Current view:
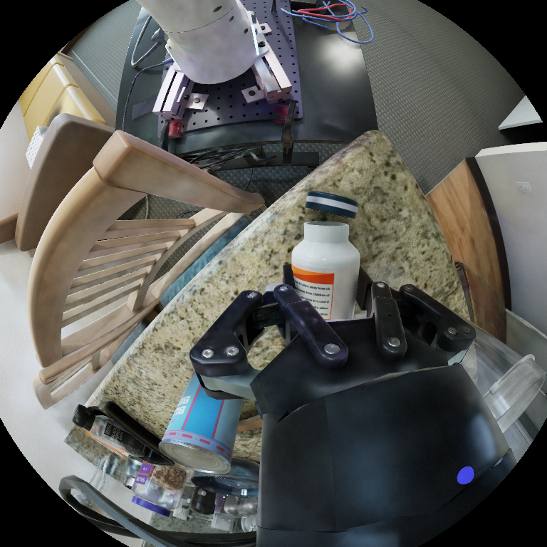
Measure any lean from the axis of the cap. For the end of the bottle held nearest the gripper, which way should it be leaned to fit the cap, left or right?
left
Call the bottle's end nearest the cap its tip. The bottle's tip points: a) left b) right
a
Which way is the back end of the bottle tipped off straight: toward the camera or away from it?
The back end is tipped away from the camera.
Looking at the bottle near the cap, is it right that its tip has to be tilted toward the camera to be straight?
No
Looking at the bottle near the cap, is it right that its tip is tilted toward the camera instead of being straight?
Yes
